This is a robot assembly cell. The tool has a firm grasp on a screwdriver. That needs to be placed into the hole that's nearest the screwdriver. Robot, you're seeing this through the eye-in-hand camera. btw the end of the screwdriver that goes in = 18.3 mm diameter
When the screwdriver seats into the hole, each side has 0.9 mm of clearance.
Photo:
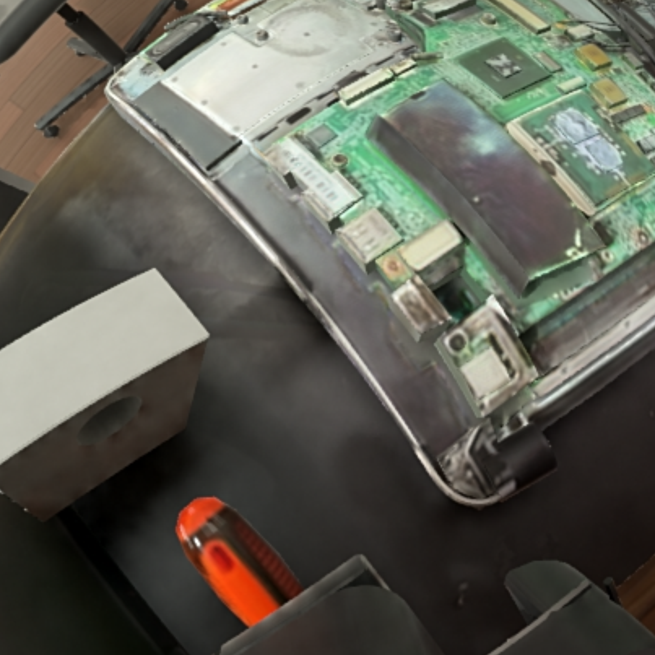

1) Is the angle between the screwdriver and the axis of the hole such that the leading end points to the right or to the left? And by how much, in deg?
5° left
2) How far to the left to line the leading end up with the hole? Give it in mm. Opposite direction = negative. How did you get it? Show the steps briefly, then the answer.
Leading end at (187, 505), hole at (109, 421)
Gap along the axis ≈ 29.5 mm
Pushed straight in, it lands at (125, 416)
Its miss has a component of 16.0 px to the right
Scale that way ≈ 3.79 px/mm
Offset = 16.0 / 3.79 = 4.2 mm
Answer: 4.2
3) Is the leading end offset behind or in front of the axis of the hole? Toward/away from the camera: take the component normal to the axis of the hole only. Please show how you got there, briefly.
Leading end at (187, 505), hole at (109, 421)
Gap along the axis ≈ 29.5 mm
Pushed straight in, it lands at (125, 416)
Its miss has a component of 5.2 px away from the viewer
Scale that way ≈ 1.28 px/mm
Offset = 5.2 / 1.28 = 4.1 mm
Answer: behind
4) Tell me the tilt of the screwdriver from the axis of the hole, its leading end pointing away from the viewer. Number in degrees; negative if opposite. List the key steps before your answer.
If it were straight, the screwdriver would be seen about 84° from end-on
It's seen about 90° from end-on
Its back end leans 90 - 84 = 6° away from the viewer, so its leading end points toward the viewer
Answer: -6
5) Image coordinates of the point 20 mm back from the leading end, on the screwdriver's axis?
(238, 563)
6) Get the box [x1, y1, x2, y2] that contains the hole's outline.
[76, 396, 141, 445]
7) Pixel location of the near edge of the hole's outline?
(100, 409)
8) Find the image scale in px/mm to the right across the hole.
3.9
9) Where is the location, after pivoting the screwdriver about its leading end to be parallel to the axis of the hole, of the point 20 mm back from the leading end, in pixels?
(233, 568)
